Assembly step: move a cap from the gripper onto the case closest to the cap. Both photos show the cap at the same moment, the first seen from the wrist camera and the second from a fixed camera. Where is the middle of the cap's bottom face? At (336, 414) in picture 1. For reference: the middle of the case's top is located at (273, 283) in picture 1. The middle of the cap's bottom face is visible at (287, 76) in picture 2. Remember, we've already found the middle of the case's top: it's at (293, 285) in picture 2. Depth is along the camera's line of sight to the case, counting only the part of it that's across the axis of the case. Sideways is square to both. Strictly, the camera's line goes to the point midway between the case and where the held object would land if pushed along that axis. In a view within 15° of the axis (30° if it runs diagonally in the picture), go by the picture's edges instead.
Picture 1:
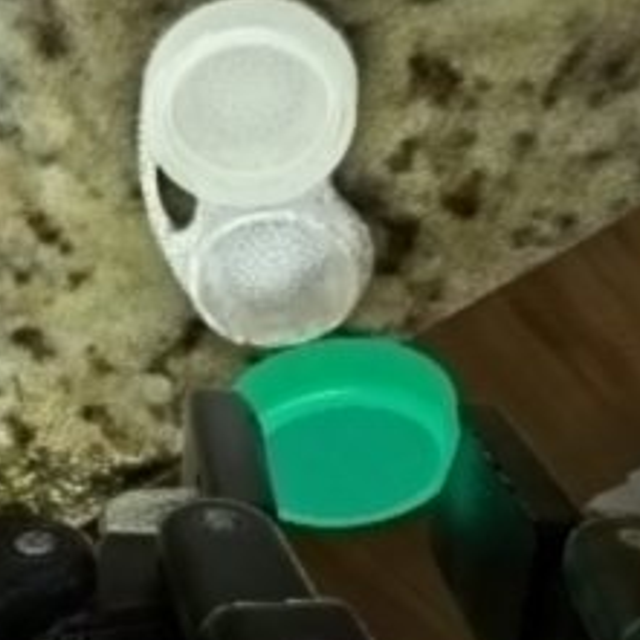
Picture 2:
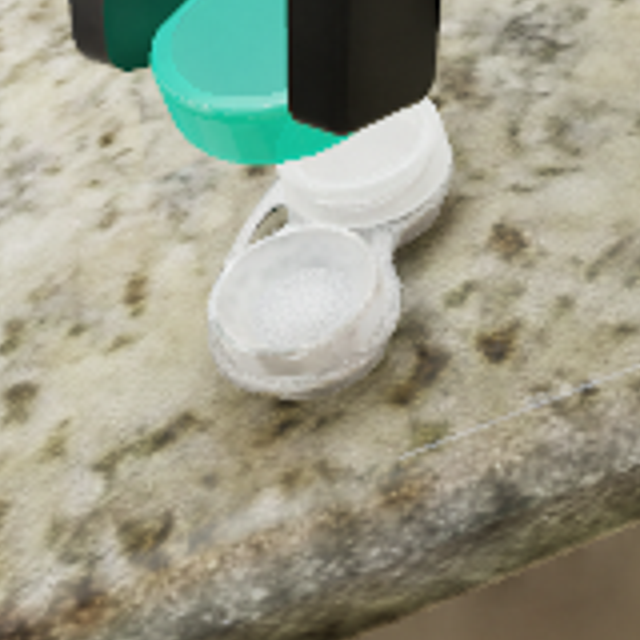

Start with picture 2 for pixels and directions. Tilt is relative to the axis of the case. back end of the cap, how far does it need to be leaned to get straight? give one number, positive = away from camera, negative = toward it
+8.3°
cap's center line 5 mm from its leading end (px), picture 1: (340, 443)
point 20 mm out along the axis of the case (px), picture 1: (273, 365)
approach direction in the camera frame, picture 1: [0.14, -0.66, 0.74]
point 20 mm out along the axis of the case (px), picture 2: (251, 193)
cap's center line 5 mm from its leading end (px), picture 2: (275, 48)
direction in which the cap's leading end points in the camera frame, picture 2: [0.10, 0.58, 0.81]
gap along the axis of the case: 37 mm
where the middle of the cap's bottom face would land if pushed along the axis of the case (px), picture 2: (358, 264)
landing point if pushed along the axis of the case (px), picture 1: (328, 251)
